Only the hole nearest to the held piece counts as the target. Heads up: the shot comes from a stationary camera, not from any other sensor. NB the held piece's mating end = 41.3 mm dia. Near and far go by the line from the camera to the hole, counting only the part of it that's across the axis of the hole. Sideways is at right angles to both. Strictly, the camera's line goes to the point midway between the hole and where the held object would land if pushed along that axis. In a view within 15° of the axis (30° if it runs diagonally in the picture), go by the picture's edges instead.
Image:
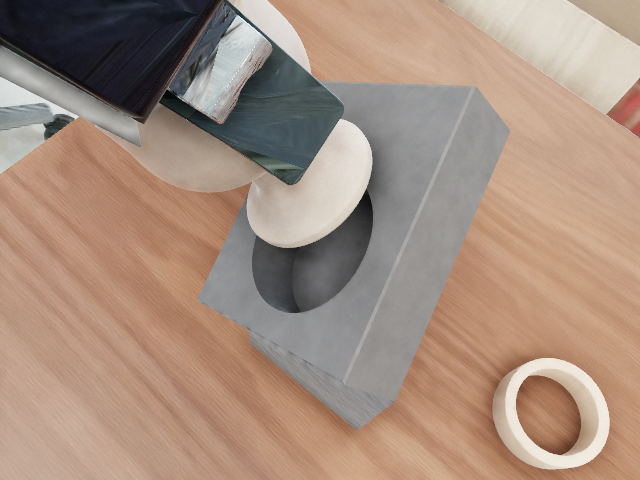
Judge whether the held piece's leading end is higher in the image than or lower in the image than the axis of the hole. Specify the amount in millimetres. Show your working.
Leading end at x=311, y=186, hole at x=308, y=237
Gap along the axis ≈ 5.2 mm
Pushed straight in, it lands at x=322, y=193
Its miss has a component of 45.1 px up in the image
Scale that way ≈ 3.45 px/mm
Offset = 45.1 / 3.45 = 13.1 mm
Answer: higher, 13.1 mm
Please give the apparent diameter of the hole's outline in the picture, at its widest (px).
156 px
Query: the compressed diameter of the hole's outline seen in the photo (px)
106 px
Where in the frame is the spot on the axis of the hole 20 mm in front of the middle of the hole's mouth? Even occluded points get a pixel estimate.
x=260, y=209
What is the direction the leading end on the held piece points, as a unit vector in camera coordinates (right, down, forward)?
[0.56, 0.47, 0.68]
